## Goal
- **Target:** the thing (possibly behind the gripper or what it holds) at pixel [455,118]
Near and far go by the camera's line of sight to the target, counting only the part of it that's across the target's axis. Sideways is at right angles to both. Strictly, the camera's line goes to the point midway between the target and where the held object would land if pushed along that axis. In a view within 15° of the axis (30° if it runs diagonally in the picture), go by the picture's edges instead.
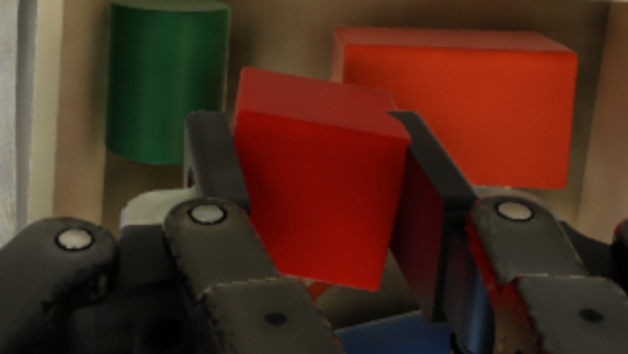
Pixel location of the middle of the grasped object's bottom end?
(302, 144)
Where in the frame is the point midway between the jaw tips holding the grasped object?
(297, 155)
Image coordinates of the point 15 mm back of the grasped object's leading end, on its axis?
(306, 172)
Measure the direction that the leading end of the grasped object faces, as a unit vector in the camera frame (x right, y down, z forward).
[0.11, -0.24, 0.97]
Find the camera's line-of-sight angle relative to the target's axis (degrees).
18
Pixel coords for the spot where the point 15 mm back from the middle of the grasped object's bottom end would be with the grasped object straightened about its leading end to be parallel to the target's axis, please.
(306, 166)
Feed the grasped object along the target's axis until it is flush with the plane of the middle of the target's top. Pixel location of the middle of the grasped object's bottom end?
(300, 132)
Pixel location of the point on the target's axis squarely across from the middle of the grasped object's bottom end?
(466, 130)
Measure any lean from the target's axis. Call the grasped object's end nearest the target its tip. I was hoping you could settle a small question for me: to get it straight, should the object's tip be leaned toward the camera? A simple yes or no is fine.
No
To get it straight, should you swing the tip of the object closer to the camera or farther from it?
farther
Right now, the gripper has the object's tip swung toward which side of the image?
Right
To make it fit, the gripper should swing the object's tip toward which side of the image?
Left
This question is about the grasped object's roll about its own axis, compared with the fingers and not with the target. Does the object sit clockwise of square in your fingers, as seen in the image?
Yes
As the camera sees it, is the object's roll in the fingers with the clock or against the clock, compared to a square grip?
with the clock
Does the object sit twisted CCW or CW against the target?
It sits twisted 8° CW.
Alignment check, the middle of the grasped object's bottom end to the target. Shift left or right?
right
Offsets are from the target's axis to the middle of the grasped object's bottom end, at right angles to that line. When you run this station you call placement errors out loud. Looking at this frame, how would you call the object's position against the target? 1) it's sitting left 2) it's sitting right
1
